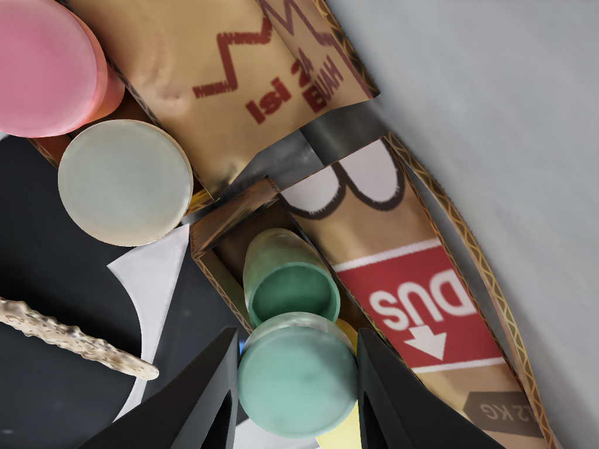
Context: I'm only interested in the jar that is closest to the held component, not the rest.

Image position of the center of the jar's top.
[295, 306]

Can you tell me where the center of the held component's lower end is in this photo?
[298, 366]

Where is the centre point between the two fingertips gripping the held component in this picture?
[298, 346]

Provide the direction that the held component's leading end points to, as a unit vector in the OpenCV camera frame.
[0.00, -0.19, 0.98]

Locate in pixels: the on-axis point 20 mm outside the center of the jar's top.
[308, 340]

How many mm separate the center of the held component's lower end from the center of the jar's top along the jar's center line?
7 mm

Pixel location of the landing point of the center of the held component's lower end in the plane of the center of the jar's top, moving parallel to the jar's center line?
[294, 353]

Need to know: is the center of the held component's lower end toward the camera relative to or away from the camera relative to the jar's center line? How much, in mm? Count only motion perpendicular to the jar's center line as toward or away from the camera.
13 mm away

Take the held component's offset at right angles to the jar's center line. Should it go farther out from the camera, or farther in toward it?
Farther in toward the camera, 13 mm.

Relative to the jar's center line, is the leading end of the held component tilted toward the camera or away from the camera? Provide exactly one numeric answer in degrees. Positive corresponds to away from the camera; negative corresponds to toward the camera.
5

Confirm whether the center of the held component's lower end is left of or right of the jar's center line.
Left

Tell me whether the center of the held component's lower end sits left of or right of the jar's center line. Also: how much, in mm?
4 mm left

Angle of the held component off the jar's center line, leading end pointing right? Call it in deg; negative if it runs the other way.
8

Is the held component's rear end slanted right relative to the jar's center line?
No
